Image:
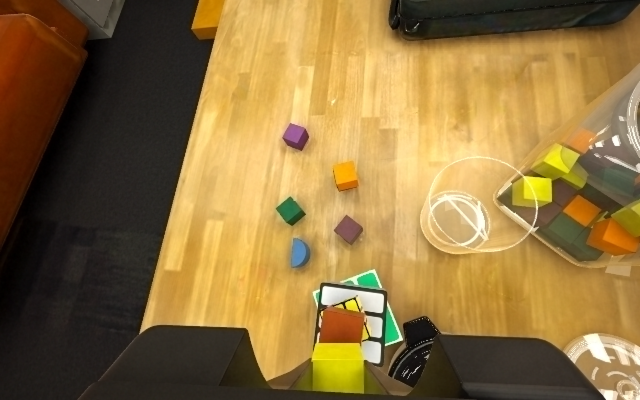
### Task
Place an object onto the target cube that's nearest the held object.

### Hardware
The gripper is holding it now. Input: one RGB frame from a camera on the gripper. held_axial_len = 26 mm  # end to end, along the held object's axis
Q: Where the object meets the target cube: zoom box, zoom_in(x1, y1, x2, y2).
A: zoom_in(270, 250, 420, 400)
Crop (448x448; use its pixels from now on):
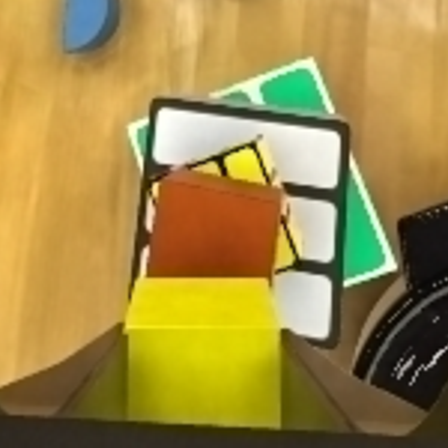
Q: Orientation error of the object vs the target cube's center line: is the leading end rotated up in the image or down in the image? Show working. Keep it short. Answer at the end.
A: Leading end at [203, 349]
20 mm back along its center line: [203, 398]
If it were straight, that would be at [187, 387]
The difference has a component of 10.8 px down in the image
At about 6.85 px/mm, that's 10.8 / 6.85 = 1.6 mm
Its back end leans asin(1.6 / 20) = 5° that way, so its leading end points up in the image
Answer: Up
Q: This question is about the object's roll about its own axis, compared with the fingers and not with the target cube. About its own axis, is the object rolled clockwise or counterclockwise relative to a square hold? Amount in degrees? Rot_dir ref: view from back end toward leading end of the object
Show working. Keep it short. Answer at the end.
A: Across its leading end, its midline runs from [136, 349] to [271, 349]
Square in the fingers, that would run from [136, 346] to [271, 352]
So it's rolled about 2° counterclockwise
Answer: Counterclockwise, 2 degrees
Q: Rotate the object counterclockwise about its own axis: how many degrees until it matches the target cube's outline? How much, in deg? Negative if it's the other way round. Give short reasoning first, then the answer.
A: Across its leading end, its midline runs from [136, 349] to [271, 349]
Matched to the target cube, that would run from [137, 336] to [270, 362]
So it's rolled about 10° counterclockwise
Answer: -10
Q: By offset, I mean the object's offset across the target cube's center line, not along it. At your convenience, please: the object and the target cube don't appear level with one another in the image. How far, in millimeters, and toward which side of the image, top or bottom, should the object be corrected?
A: Toward the top, 14.7 mm
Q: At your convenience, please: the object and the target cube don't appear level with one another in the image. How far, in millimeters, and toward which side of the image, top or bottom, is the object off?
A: Toward the bottom, 14.7 mm
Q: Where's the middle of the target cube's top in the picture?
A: [209, 256]
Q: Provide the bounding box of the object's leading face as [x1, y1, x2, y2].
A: [135, 276, 274, 425]
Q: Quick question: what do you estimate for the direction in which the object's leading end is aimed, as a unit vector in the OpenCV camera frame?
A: [0.06, 0.19, 0.98]
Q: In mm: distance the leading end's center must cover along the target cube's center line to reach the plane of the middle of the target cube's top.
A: Can't tell exactly from nearly end-on: about 1 to 21 mm. A side view would help.
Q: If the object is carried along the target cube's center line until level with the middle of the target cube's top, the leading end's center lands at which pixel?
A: [208, 337]
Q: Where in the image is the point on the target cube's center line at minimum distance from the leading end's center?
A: [204, 264]
